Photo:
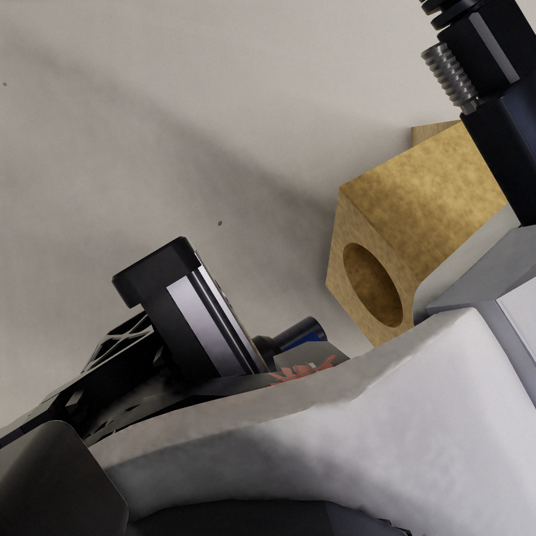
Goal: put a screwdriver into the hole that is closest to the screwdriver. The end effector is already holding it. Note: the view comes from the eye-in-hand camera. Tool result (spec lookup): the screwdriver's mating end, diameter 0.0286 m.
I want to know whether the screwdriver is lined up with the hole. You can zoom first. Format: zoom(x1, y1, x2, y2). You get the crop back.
zoom(260, 190, 460, 390)
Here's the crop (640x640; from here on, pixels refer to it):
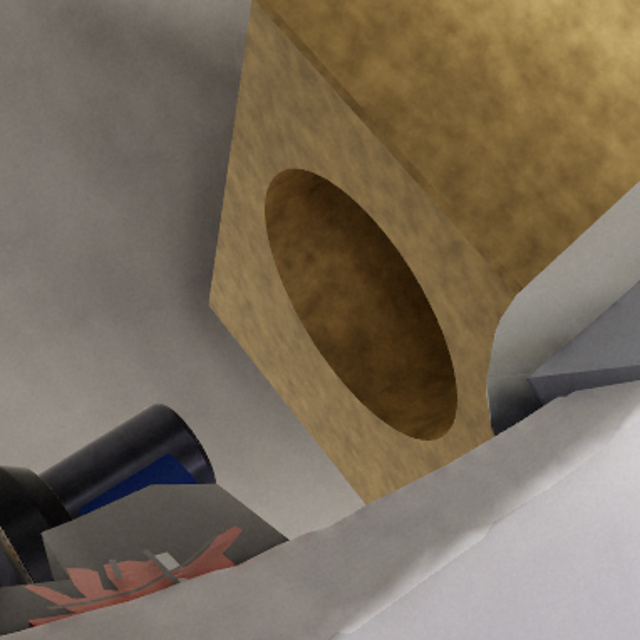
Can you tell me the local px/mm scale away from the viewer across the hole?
4.0
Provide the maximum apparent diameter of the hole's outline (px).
310
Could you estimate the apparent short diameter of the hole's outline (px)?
120
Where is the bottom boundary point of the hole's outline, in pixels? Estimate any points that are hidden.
(440, 439)
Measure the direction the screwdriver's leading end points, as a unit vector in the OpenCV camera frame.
[0.84, -0.48, 0.27]
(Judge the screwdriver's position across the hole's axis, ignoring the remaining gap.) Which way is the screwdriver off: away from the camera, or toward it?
toward
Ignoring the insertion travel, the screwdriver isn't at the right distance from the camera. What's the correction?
Move it farther from the camera.
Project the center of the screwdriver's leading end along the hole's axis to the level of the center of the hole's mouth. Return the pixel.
(379, 330)
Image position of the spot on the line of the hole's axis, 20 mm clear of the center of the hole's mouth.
(190, 405)
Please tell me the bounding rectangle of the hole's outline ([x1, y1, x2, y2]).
[264, 168, 457, 440]
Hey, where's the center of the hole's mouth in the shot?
(356, 305)
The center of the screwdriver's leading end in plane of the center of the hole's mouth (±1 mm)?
No
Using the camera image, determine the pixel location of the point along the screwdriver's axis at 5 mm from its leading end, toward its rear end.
(142, 474)
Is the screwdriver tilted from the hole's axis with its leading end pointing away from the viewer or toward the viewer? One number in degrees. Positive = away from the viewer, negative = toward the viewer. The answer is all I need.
1
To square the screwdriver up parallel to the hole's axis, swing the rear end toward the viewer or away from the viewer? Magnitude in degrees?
1° away
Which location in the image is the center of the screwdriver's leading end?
(185, 447)
